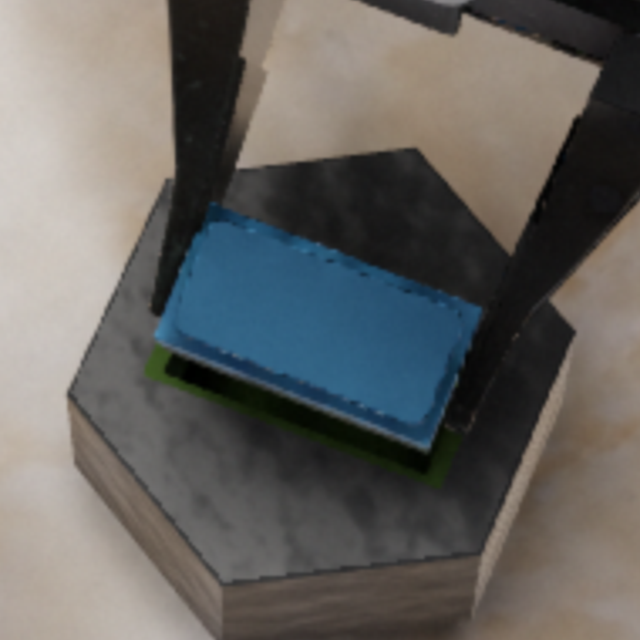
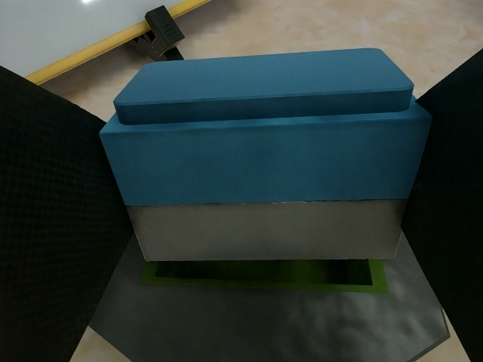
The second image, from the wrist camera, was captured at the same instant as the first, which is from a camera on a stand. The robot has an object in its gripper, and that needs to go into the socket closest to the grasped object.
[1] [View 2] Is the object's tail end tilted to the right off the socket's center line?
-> No

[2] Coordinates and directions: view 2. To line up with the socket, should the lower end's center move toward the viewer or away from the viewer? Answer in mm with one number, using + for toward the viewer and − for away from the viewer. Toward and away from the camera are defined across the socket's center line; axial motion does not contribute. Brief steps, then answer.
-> View 2: lower end at (265, 218), socket at (263, 231)
View 1: lower end at (322, 336), socket at (320, 362)
Let g be the gap along the axis, d the offset away from view 2's camera, and s the offset to the right in view 2
s ≈ 0.5 mm
In view 2 it looks 4.0 mm out along the axis: 0.46 g + 0.89 d = 4.0
In view 1 it looks 5.8 mm out along the axis: 0.37 g - 0.85 d + 0.37 s = 5.8
Solving: g = 11.7 mm, d = -1.5 mm
=> -1.5

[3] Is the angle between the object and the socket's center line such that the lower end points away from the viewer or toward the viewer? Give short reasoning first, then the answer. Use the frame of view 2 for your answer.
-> If it were straight, the object would be seen about 30° from end-on
It's seen about 47° from end-on
Its tail end leans 47 - 30 = 17° away from the viewer, so its lower end points toward the viewer
=> Toward

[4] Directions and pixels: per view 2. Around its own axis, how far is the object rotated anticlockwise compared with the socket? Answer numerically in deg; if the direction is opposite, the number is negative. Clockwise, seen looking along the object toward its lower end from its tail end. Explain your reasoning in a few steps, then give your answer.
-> Across its lower end, its midline runs from (160, 220) to (377, 215)
Matched to the socket, that would run from (160, 219) to (378, 216)
So it's rolled about 0°
=> 0

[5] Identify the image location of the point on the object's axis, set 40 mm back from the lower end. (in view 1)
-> (317, 322)

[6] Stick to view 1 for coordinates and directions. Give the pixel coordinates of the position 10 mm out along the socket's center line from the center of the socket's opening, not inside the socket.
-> (321, 345)

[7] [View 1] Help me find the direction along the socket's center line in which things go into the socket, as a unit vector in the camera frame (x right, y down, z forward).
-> [0.06, 0.34, 0.94]

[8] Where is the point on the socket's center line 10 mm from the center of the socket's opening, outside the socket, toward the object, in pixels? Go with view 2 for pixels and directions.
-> (264, 216)

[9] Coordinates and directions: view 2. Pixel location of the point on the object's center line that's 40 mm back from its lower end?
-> (259, 85)

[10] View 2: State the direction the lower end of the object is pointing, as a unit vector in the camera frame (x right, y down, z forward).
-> [0.08, 0.80, 0.59]

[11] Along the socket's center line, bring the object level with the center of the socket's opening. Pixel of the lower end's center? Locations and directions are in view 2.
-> (264, 236)

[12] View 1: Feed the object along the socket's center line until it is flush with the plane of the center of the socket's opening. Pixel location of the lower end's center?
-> (321, 355)
